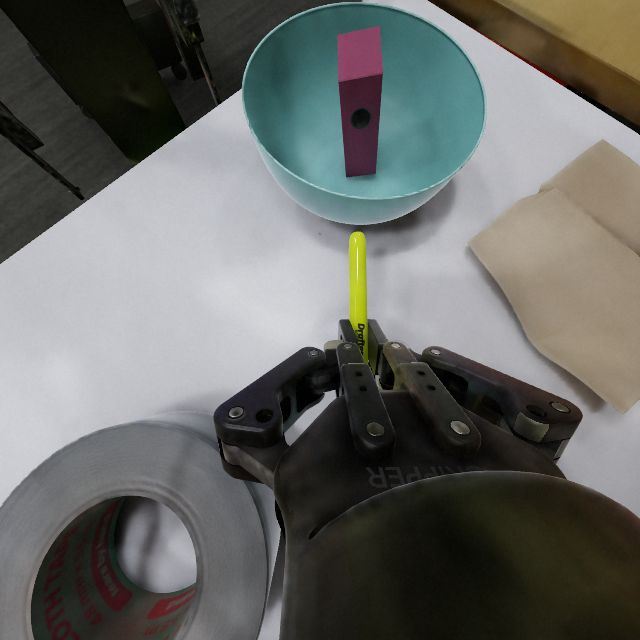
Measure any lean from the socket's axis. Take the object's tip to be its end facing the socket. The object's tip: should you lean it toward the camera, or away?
away
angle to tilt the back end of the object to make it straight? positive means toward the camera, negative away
+10°
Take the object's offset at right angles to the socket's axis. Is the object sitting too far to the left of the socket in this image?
Yes
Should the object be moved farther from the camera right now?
No
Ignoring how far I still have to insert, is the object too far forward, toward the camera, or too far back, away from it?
It's too far back.
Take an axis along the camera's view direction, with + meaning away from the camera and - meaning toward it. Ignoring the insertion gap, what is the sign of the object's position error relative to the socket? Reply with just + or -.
+
